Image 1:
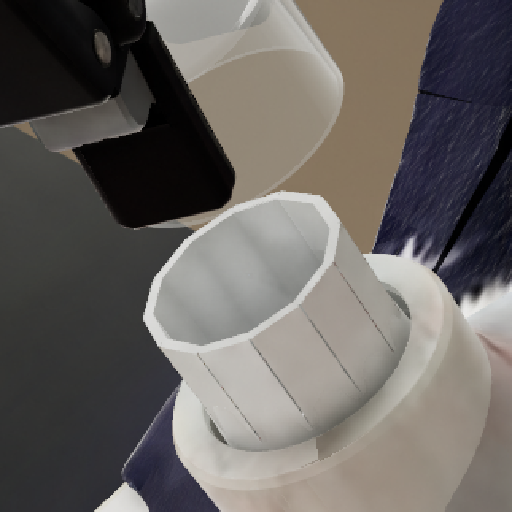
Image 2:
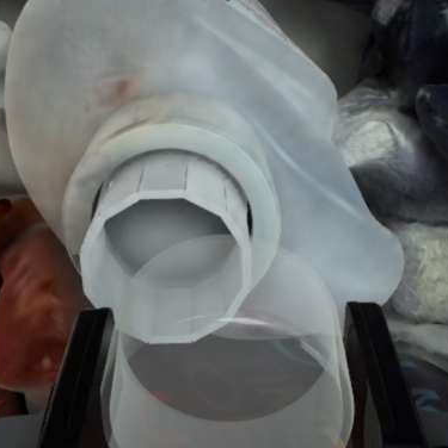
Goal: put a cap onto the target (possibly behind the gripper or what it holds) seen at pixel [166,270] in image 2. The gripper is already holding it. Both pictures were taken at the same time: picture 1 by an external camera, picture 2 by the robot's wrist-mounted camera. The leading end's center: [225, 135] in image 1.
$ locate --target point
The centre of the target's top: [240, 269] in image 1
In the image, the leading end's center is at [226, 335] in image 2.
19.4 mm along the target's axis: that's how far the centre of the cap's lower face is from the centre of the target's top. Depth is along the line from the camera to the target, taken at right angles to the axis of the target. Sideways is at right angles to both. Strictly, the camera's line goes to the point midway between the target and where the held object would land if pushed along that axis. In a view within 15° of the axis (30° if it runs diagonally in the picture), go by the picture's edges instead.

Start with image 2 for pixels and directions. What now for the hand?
Swing the cap's back end 2° nearer to the camera, pivoting on its leading end. Shift the cap 13.5 mm to the left and 4.6 mm nearer to the camera. Then push it straight on.
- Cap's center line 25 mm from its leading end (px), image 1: [158, 30]
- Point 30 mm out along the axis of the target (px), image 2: [157, 341]
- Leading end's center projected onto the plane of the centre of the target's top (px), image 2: [224, 290]
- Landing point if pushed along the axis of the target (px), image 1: [278, 212]
